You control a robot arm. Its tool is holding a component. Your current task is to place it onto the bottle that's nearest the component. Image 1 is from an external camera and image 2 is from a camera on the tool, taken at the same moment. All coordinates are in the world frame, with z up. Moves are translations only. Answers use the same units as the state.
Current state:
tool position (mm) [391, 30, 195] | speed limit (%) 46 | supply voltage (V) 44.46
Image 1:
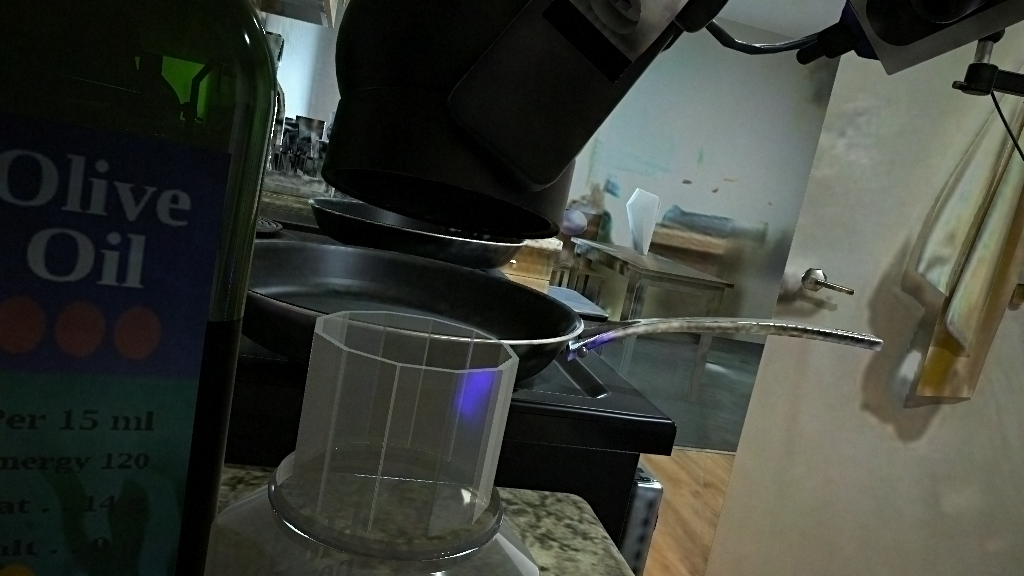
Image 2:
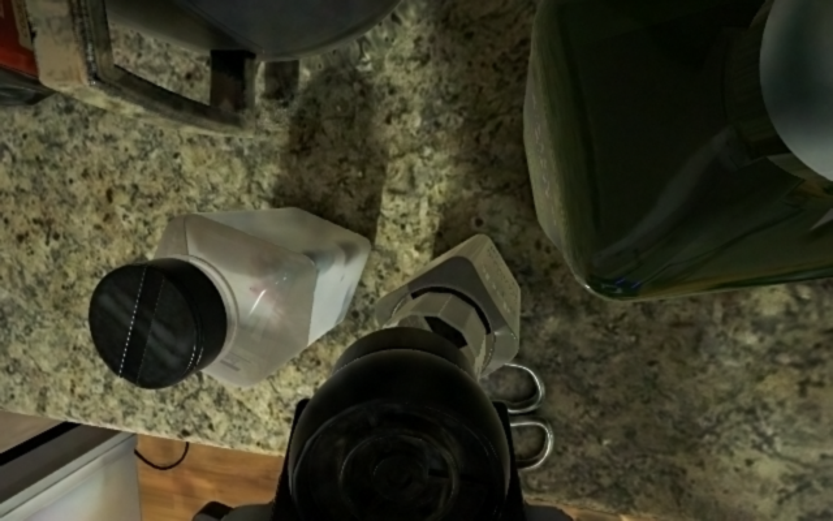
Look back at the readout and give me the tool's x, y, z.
[391, 30, 195]

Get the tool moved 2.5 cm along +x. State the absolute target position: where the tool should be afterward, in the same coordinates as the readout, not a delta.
[416, 30, 195]

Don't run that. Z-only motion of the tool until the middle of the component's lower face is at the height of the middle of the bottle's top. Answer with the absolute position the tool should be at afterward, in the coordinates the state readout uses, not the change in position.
[391, 30, 168]
